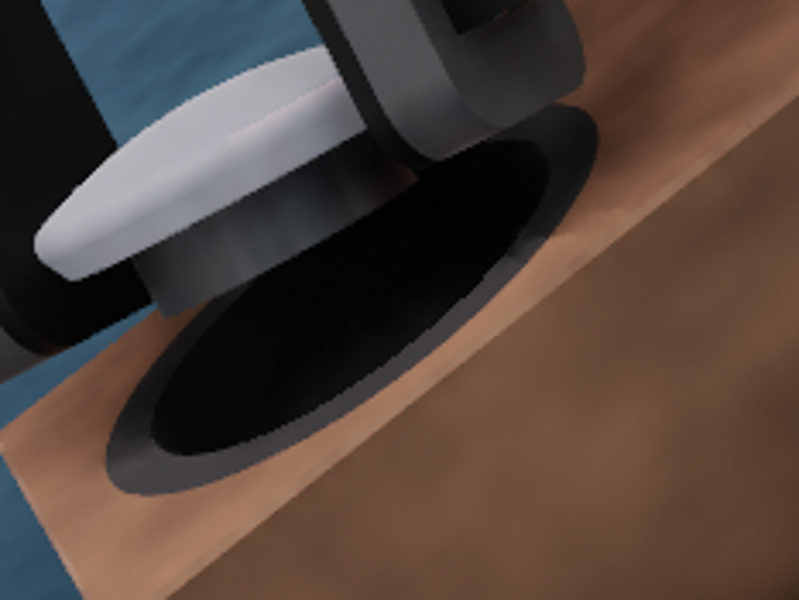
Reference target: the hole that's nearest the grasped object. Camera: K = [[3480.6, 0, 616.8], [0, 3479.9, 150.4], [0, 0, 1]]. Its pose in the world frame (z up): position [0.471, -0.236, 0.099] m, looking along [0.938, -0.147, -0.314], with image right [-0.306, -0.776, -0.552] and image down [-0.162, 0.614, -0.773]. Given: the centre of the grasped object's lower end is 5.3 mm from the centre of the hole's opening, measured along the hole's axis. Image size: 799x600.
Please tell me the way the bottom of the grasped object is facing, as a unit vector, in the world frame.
[-0.21, 0.16, -0.96]
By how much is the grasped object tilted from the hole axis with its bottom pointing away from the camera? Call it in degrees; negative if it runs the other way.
-13
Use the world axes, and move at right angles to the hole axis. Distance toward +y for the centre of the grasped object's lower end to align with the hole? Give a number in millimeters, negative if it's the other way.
-1.4
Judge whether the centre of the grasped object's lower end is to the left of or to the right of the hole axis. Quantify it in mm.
1.3 mm left
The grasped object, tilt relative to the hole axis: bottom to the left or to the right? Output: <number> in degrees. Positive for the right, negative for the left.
-8
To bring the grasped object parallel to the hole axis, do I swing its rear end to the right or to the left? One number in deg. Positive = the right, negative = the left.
-8
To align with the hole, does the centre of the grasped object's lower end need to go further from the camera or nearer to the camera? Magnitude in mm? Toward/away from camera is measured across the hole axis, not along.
1.1 mm further
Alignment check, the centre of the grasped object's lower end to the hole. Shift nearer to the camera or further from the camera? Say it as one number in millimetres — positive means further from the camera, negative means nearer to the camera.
+1.1
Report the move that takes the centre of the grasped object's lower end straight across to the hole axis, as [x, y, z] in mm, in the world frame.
[1.1, -1.4, 0.0]
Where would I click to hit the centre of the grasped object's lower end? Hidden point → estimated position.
[290, 248]
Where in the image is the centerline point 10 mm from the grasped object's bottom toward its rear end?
[218, 116]
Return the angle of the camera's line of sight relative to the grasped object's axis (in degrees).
87
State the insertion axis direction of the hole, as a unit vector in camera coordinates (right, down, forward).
[0.55, 0.77, 0.31]
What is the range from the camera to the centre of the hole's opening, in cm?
23.6 cm
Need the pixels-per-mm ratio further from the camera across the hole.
4.5
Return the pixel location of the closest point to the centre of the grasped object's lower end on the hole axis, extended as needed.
[303, 232]
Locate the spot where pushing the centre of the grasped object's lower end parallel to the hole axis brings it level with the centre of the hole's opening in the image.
[336, 308]
